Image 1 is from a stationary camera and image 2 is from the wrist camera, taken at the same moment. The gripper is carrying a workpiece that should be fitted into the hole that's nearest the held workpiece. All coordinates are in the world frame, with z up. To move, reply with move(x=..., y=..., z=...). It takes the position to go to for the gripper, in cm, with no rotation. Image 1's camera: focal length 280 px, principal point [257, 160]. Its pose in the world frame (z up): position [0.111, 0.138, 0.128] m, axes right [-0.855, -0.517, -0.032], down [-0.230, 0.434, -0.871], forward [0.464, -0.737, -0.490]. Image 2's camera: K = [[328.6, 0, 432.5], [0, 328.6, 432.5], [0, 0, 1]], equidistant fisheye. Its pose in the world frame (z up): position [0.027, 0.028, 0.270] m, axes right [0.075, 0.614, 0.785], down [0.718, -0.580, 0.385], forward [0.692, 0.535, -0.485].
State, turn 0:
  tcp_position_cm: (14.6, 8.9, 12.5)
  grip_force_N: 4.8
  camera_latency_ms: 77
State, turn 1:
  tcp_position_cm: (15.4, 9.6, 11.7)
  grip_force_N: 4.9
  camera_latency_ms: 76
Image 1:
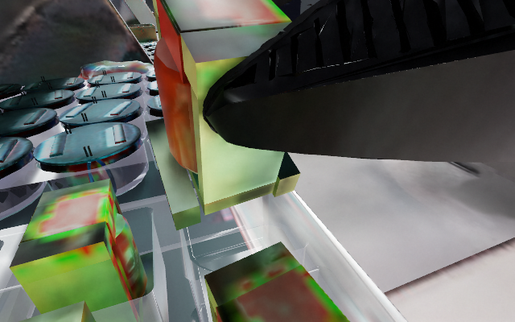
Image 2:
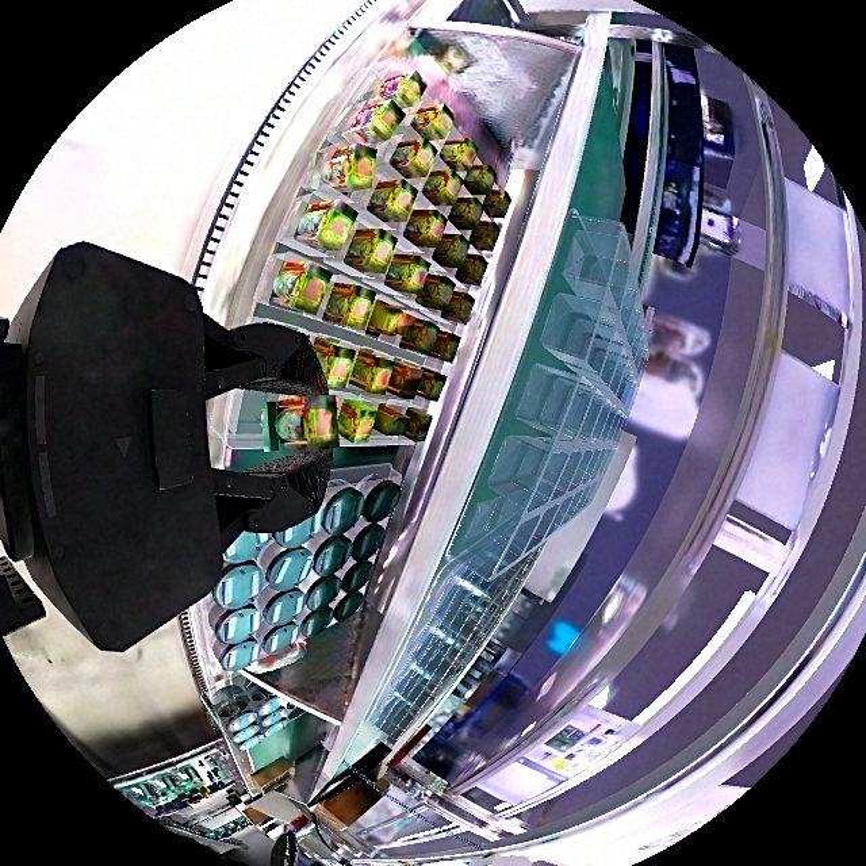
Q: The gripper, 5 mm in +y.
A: move(x=15.4, y=10.1, z=11.7)
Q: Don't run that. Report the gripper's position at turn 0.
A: (14.6, 8.9, 12.5)
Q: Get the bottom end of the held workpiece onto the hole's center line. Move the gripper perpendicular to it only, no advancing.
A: move(x=15.2, y=9.3, z=11.7)
